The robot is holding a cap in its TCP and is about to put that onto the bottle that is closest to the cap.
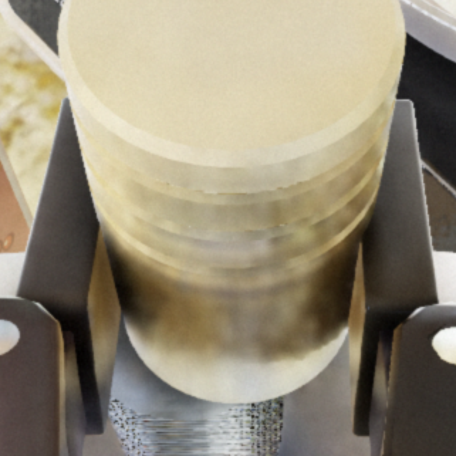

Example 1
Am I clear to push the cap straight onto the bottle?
No. Swing the cap's upper end 6° to the near side, pivoting on its leading end. Move the cap 7.2 mm left. Then guide it straight on.
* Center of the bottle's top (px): [184, 314]
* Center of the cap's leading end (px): [237, 298]
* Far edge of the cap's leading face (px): [227, 203]
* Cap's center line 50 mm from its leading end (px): [232, 27]
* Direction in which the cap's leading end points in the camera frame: [-0.02, 0.50, 0.86]
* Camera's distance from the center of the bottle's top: 14.1 cm
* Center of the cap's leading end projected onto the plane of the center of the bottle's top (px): [238, 310]
